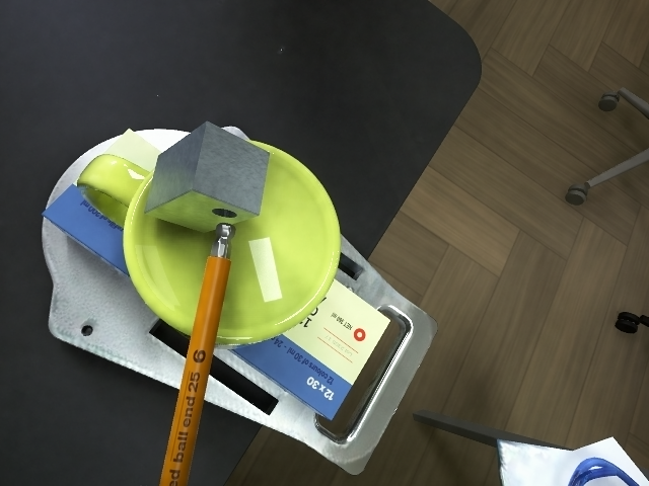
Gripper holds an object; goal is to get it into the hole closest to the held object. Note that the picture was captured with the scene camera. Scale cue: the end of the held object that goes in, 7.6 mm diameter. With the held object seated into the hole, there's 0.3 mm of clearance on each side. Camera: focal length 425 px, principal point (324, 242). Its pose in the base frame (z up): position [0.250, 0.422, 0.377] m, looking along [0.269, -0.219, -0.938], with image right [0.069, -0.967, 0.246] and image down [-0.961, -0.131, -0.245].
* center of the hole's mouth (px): (224, 213)
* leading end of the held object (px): (227, 224)
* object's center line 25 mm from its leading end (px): (211, 300)
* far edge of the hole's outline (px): (223, 216)
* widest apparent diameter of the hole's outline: 26 px
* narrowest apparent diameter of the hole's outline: 8 px
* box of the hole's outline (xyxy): [211, 208, 237, 217]
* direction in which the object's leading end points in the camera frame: [0.15, -0.97, 0.21]
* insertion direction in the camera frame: [0.12, -0.95, 0.28]
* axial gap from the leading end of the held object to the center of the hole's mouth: 3 mm
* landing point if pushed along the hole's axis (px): (228, 214)
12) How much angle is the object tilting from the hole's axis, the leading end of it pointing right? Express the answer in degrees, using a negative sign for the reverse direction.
0.9
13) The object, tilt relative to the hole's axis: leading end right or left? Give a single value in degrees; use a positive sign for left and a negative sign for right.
-0.9
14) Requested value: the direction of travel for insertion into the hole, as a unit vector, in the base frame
[1.00, -0.05, 0.00]
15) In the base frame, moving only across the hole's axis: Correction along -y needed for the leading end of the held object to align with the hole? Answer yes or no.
no
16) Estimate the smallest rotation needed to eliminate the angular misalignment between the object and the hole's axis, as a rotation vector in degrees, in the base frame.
[0, 4, 1]
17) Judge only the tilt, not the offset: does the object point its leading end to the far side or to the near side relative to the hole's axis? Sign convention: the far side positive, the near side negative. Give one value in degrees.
-4.4
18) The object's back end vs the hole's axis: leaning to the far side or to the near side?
far side
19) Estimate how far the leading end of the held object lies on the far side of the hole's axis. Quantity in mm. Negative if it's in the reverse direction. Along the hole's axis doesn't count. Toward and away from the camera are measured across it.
1
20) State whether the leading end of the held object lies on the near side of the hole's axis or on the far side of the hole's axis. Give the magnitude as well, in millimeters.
1 mm to the far side
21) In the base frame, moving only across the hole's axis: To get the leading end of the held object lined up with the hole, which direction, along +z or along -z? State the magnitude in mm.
1 mm +z
